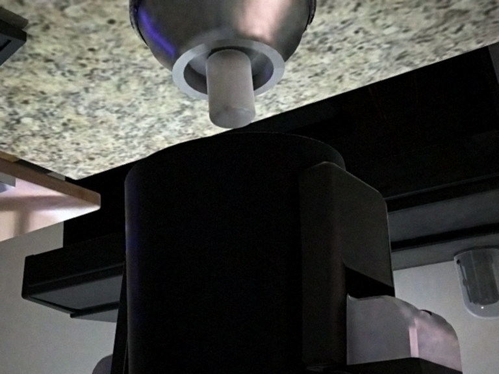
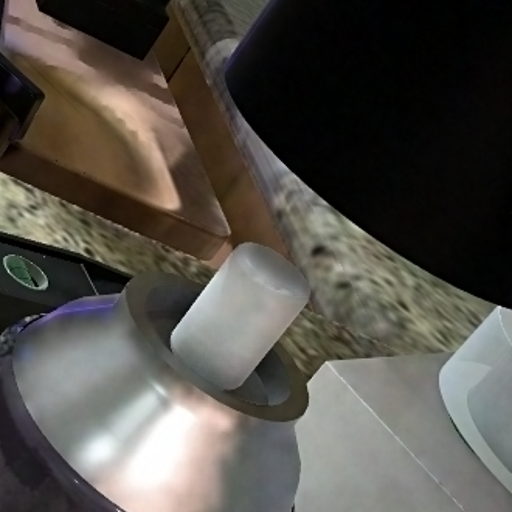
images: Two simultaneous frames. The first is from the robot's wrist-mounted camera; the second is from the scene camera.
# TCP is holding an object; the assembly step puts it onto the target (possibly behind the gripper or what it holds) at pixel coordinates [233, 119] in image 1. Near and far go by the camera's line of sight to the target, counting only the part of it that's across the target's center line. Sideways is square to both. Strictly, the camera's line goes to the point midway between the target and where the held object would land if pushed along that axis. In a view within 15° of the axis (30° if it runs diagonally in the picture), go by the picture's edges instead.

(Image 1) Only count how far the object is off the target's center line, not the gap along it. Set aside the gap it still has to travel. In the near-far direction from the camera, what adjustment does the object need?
Move it farther from the camera.
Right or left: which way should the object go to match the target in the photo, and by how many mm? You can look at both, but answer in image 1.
Right, 1 mm
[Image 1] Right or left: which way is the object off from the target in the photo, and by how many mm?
Left, 1 mm
